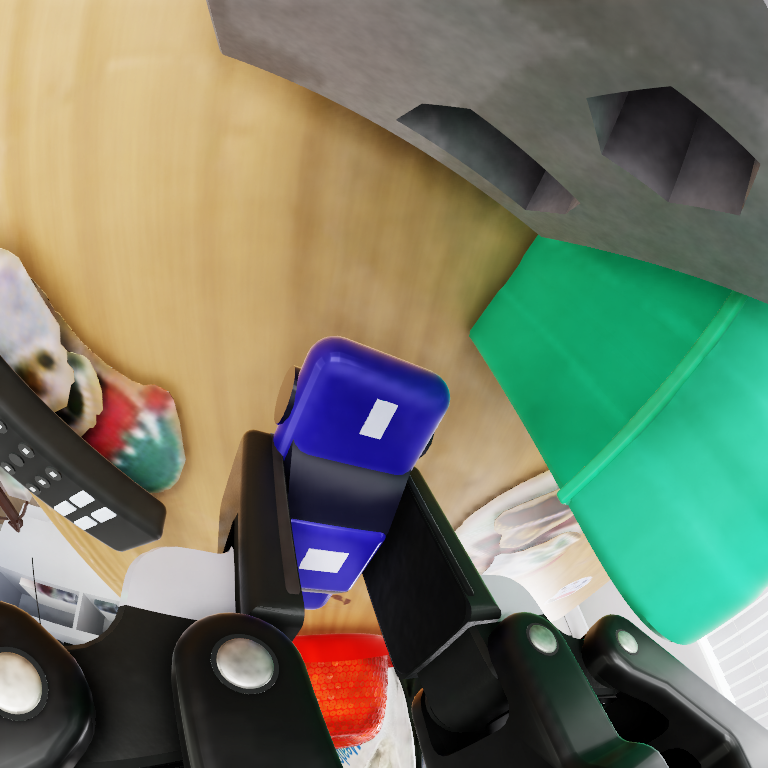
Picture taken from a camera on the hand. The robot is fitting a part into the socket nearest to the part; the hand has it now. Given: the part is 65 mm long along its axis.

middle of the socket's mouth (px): (495,161)
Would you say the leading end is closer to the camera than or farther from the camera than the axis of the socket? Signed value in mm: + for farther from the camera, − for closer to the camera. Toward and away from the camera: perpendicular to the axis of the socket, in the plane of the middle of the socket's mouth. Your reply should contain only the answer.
2.9
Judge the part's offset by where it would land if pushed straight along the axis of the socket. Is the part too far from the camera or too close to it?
Too far from the camera, by 2.9 mm.
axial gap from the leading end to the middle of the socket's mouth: 34.8 mm
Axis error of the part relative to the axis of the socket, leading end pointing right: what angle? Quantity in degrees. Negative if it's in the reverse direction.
-1
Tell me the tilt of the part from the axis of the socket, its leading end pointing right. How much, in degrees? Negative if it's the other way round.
-1
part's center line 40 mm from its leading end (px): (305,531)
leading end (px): (393,357)
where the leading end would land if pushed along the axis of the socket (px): (495,168)
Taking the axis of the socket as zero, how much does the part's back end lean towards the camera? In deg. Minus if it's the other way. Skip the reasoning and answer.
-1
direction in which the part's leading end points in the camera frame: [0.44, -0.85, -0.28]
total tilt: 1 deg
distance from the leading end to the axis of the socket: 2.9 mm
